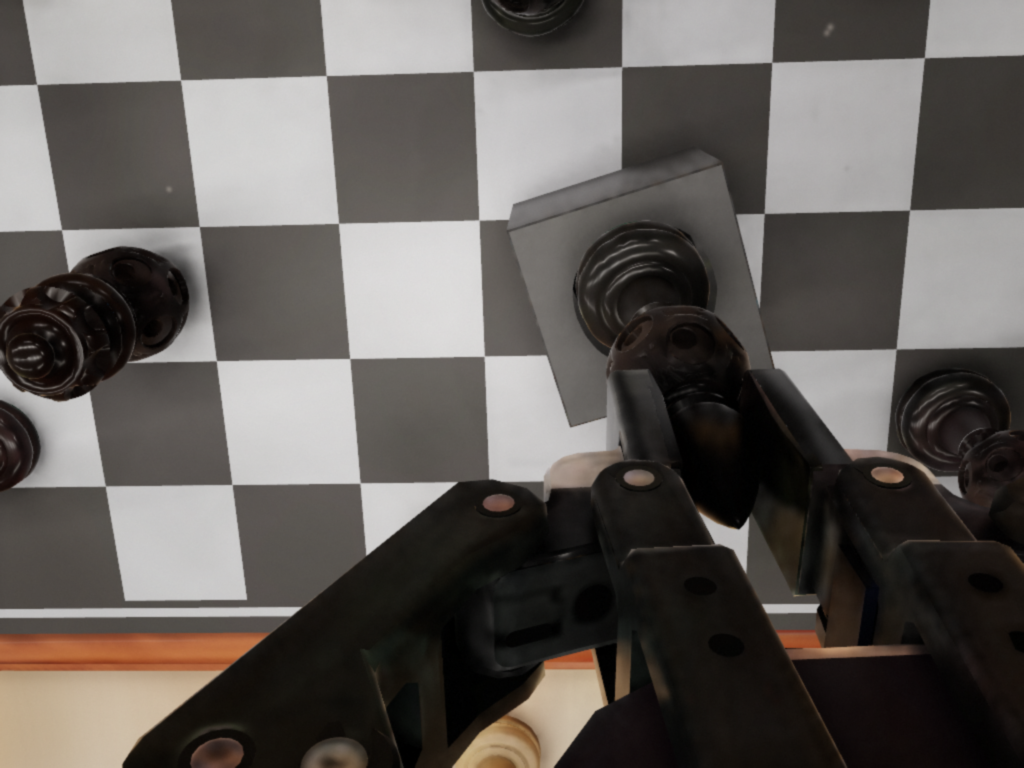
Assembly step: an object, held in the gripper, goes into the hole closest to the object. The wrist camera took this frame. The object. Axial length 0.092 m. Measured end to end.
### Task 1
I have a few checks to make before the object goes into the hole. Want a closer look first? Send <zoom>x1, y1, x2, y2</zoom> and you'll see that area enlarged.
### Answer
<zoom>300, 70, 830, 600</zoom>
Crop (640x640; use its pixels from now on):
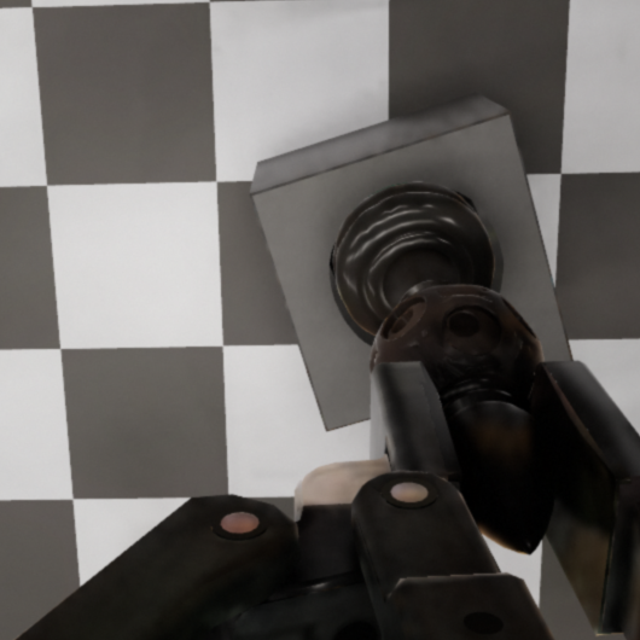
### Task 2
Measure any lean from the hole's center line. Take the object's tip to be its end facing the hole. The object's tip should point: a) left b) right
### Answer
b
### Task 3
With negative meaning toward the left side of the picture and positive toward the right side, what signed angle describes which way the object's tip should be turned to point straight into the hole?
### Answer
+4.5°
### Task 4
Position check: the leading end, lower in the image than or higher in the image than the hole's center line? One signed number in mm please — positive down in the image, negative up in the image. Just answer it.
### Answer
-4.8
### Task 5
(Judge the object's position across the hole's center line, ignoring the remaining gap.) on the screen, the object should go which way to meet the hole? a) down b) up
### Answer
a
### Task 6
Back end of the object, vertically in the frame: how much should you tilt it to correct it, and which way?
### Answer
11.9°, up
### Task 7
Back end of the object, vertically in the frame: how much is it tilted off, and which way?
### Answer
11.9°, down
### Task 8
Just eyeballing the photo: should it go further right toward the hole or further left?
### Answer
It should go further right.
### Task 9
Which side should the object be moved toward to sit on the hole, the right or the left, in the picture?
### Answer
right
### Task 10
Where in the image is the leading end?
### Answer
(406,252)
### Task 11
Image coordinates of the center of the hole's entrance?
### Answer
(416,272)
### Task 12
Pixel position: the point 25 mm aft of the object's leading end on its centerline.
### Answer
(429,312)
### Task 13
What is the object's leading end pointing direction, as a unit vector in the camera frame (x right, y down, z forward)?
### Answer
[-0.04, -0.50, 0.87]
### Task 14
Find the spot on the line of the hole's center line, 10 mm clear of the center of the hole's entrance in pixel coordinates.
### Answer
(421,284)
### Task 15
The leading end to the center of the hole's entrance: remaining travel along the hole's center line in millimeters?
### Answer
Can't tell exactly from nearly end-on: probably 0 to 20 mm. A side view would help.
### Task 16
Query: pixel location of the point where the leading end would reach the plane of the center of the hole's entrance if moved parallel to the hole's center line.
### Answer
(404,247)
